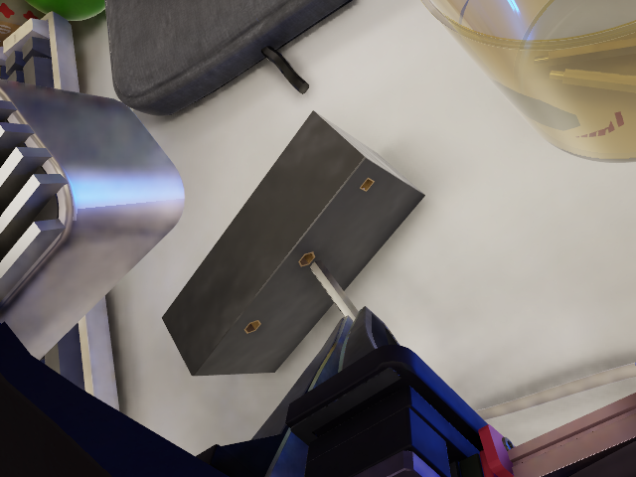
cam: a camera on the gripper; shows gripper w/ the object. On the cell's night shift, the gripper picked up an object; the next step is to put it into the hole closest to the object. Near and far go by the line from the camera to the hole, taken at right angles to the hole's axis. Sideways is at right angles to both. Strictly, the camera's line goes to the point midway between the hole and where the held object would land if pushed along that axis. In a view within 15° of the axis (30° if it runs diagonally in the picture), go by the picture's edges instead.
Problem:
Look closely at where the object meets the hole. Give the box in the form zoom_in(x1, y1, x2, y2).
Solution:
zoom_in(280, 220, 380, 320)
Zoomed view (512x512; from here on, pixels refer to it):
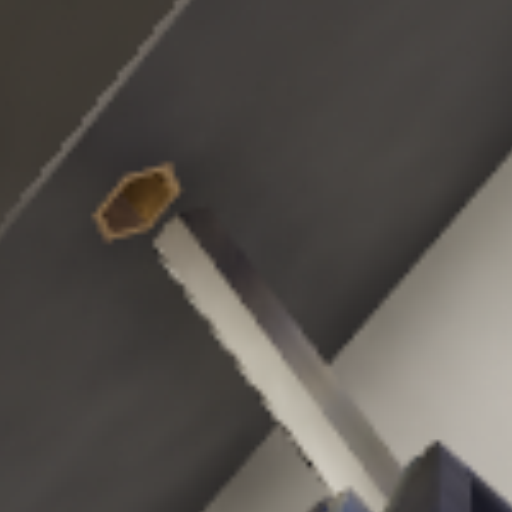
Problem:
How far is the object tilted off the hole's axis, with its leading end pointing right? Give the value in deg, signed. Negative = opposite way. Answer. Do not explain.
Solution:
3
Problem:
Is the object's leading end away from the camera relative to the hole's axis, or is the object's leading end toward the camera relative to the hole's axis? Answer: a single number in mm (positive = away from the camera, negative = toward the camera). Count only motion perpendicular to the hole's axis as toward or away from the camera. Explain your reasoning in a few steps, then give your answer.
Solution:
Leading end at [183, 231], hole at [138, 202]
Gap along the axis ≈ 2.6 mm
Pushed straight in, it lands at [164, 207]
Its miss has a component of 20.4 px away from the camera
Scale that way ≈ 7.27 px/mm
Offset = 20.4 / 7.27 = 2.8 mm
Answer: 2.8
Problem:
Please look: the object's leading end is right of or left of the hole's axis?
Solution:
Right
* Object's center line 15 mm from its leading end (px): [293, 381]
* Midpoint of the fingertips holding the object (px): [393, 510]
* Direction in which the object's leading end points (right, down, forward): [-0.51, -0.67, 0.54]
